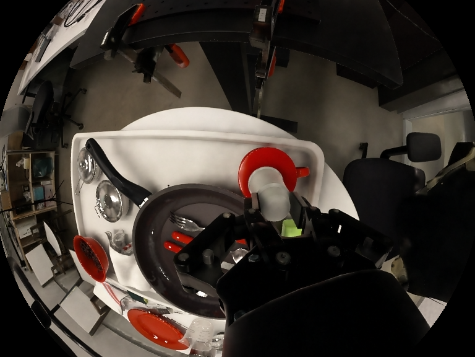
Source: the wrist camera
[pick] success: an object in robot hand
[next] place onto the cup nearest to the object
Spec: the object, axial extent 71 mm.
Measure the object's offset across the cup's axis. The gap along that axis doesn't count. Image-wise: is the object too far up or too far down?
Too far down
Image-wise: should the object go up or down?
Up
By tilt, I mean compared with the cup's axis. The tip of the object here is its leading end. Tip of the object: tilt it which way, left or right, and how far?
5.0° to the right
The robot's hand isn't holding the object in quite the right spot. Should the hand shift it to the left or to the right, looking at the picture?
It should shift it to the right.
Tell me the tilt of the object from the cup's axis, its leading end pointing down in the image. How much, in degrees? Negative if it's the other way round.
-12.3
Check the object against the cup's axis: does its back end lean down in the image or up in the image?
Down
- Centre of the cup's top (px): (267, 177)
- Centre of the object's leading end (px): (265, 183)
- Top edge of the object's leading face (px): (266, 166)
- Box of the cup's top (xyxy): [237, 147, 297, 206]
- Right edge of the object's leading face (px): (283, 183)
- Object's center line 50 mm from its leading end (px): (272, 200)
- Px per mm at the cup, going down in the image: 0.7
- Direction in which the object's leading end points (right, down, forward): [0.01, -0.31, 0.95]
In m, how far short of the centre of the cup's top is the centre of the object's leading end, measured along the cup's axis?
Unclear when looking along the axis: roughly 0.0000 to 0.0220 m. A side view would help.
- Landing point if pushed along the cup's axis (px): (265, 183)
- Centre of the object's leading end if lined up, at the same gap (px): (268, 177)
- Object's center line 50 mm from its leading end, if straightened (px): (268, 190)
